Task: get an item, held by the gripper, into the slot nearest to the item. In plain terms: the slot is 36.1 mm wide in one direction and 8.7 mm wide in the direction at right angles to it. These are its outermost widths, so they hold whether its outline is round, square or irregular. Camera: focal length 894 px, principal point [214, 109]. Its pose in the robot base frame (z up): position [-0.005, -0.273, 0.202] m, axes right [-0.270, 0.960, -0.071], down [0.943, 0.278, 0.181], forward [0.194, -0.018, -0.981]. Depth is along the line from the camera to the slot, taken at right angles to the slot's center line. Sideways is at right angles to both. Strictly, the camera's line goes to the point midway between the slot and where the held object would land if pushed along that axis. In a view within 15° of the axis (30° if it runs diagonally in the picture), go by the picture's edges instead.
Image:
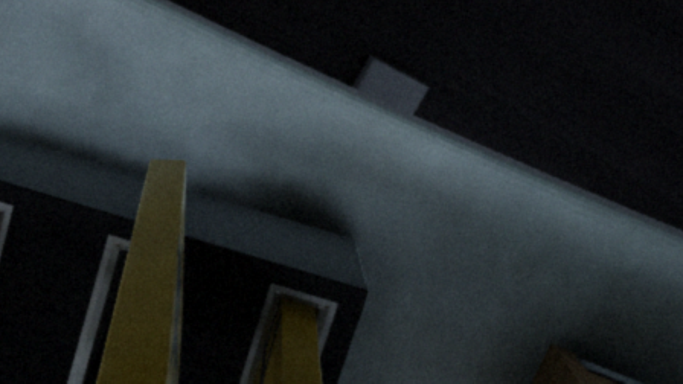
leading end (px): [166, 242]
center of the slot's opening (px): [115, 336]
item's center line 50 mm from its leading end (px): [150, 363]
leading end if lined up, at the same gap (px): [113, 340]
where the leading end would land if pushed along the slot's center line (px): [167, 239]
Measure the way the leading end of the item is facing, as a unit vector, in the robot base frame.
[0.00, -0.08, -1.00]
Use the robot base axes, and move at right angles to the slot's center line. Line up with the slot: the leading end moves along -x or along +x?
+x
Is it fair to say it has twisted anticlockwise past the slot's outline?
Yes
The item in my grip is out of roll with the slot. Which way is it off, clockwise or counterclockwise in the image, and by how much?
Counterclockwise, by 14°.
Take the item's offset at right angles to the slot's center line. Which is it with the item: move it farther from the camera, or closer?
Move it farther from the camera, 24 mm.
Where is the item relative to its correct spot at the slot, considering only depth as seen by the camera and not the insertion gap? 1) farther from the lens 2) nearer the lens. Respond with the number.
2
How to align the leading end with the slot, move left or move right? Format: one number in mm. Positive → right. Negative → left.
-2
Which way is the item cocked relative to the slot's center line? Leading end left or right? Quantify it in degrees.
left, 5°
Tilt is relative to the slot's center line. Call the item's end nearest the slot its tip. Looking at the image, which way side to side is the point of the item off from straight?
Left
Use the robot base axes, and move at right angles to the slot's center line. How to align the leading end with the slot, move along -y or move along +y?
-y
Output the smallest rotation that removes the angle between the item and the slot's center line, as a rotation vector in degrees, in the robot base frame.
[5, 0, 0]
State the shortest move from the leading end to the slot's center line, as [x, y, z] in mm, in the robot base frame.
[23.3, -4.8, 0.0]
